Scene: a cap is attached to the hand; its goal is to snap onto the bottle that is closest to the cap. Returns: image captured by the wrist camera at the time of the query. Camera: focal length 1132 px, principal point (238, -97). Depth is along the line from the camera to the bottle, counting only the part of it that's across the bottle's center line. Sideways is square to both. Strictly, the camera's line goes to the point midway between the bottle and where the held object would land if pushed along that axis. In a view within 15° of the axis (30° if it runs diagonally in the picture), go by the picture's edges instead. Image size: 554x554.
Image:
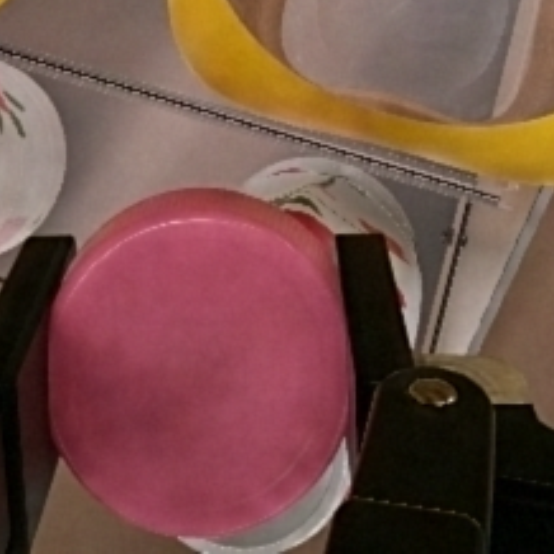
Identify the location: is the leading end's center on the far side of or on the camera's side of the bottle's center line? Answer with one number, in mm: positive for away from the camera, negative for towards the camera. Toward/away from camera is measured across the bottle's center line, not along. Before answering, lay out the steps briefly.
Leading end at (202, 346), bottle at (237, 443)
Gap along the axis ≈ 35.0 mm
Pushed straight on, it lands at (237, 298)
Its miss has a component of 123.9 px towards the camera
Scale that way ≈ 6.4 px/mm
Offset = 123.9 / 6.4 = 19.4 mm
Answer: -19.4
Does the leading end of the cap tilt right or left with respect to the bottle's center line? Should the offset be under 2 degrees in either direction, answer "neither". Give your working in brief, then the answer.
Leading end at (202, 346)
10 mm back along its center line: (197, 369)
If it were straight, that would be at (189, 365)
The difference has a component of 8.5 px right
At about 8.26 px/mm, that's 8.5 / 8.26 = 1.0 mm
Its tail end leans asin(1.0 / 10) = 6° that way, so its leading end points left
Answer: Left
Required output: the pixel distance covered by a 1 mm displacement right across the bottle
6.5
